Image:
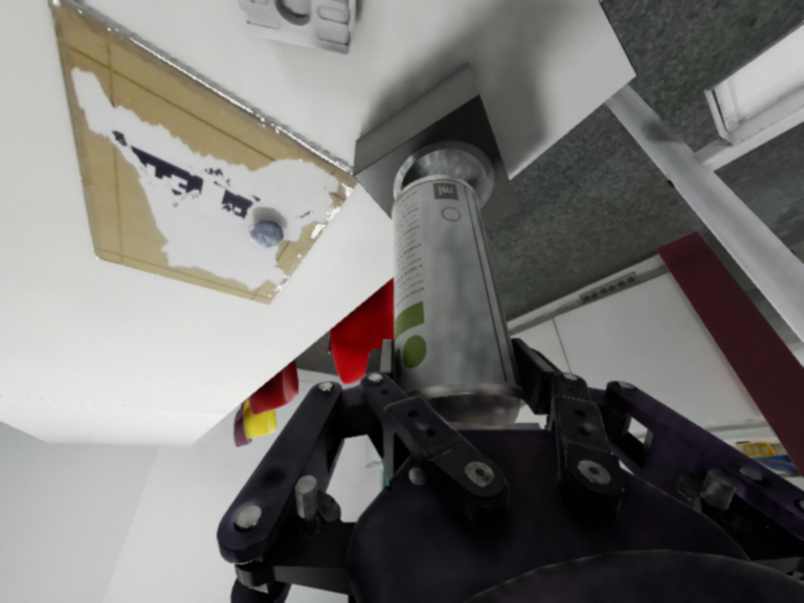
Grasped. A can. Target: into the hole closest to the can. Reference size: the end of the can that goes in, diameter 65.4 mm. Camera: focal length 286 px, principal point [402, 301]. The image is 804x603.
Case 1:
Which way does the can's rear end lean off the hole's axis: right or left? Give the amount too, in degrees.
0.5 degrees left
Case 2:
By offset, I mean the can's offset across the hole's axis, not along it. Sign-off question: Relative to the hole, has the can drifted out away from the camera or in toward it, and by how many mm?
In toward the camera, 4.5 mm
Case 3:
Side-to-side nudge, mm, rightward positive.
9.0 mm
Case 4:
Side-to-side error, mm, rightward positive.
-9.0 mm
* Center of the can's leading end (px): [434, 213]
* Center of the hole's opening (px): [443, 190]
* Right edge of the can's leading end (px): [478, 204]
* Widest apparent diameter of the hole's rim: 88 px
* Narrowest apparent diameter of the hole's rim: 71 px
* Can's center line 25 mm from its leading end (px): [437, 237]
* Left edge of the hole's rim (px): [401, 199]
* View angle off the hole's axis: 38.4 degrees
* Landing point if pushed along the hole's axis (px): [431, 188]
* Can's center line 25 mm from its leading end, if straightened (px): [438, 237]
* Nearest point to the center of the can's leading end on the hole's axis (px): [447, 215]
